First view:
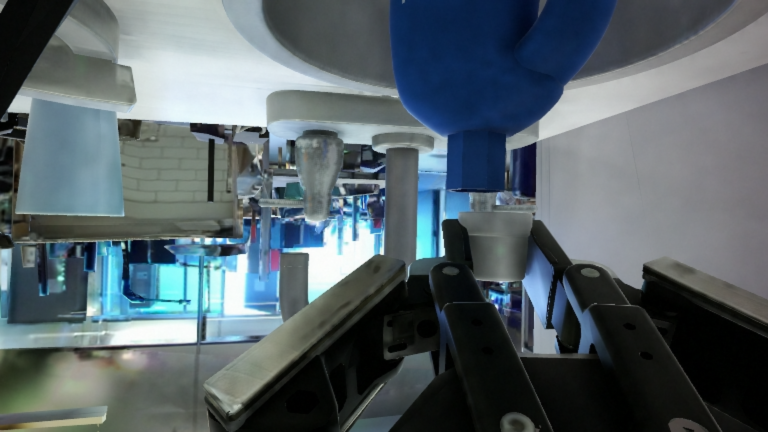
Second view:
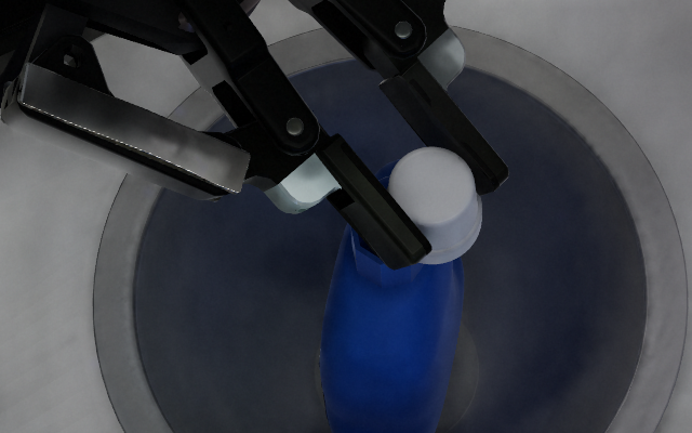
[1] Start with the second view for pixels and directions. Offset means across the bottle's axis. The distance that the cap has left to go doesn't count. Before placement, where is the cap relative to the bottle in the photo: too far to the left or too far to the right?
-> It's too far to the right.
